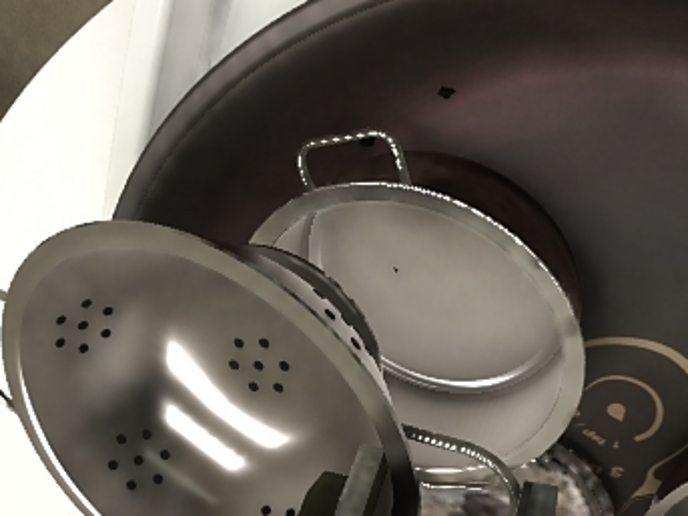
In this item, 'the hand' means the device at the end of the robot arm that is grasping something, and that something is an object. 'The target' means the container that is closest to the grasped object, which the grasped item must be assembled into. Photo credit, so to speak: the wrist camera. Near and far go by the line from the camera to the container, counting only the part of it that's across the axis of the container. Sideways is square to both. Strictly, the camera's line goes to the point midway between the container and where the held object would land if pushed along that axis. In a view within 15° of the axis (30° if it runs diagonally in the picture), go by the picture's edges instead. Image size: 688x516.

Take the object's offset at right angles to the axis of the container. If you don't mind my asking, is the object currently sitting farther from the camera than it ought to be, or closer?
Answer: closer

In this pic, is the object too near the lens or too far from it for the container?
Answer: Too near

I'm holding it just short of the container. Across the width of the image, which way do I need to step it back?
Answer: To the right.

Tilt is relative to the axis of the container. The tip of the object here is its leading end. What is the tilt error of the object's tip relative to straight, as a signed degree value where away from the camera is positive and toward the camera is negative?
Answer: +5.1°

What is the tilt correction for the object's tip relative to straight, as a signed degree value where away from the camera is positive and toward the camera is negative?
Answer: -5.1°
